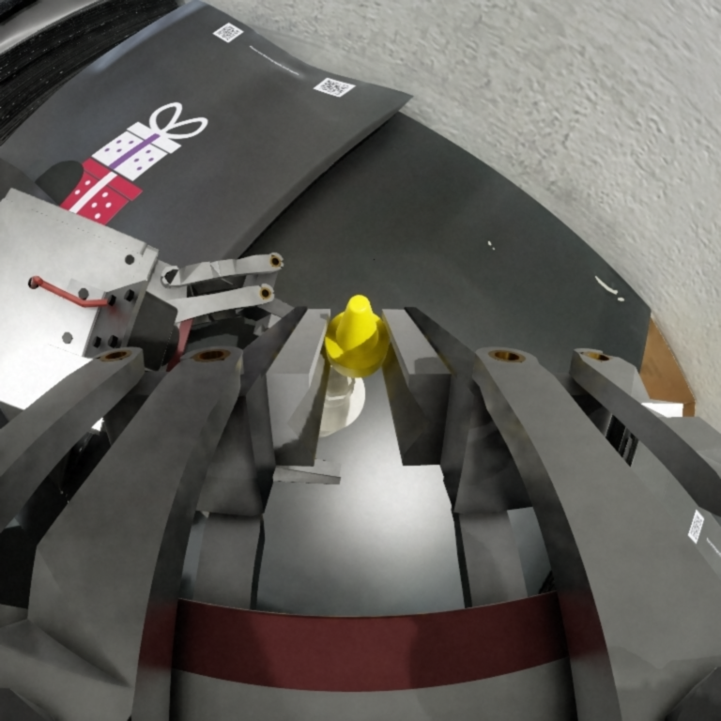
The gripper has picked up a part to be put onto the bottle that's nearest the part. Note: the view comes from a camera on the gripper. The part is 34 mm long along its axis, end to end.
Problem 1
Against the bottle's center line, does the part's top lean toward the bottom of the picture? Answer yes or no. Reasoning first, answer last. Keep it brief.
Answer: Bottom at [356, 350]
30 mm back along its center line: [358, 310]
If it were straight, that would be at [374, 319]
The difference has a component of 8.5 px toward the top of the picture
At about 3.62 px/mm, that's 8.5 / 3.62 = 2.3 mm
Its top leans asin(2.3 / 30) = 4° that way, so its bottom points toward the bottom of the picture
Answer: No
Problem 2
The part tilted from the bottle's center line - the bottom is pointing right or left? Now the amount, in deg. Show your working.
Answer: Bottom at [356, 350]
30 mm back along its center line: [358, 310]
If it were straight, that would be at [374, 319]
The difference has a component of 15.9 px left
At about 3.83 px/mm, that's 15.9 / 3.83 = 4.2 mm
Its top leans asin(4.2 / 30) = 8° that way, so its bottom points right
Answer: 8° right
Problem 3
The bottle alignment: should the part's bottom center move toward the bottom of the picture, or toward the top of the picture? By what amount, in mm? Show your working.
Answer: Bottom at [356, 350], bottle at [335, 376]
Gap along the axis ≈ 14.1 mm
Pushed straight on, it lands at [350, 360]
Its miss has a component of 17.3 px toward the top of the picture
Scale that way ≈ 2.64 px/mm
Offset = 17.3 / 2.64 = 6.6 mm
Answer: 6.6 mm down
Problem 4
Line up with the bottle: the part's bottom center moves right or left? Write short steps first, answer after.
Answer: Bottom at [356, 350], bottle at [335, 376]
Gap along the axis ≈ 14.1 mm
Pushed straight on, it lands at [350, 360]
Its miss has a component of 15.1 px right
Scale that way ≈ 2.68 px/mm
Offset = 15.1 / 2.68 = 5.6 mm
Answer: Left
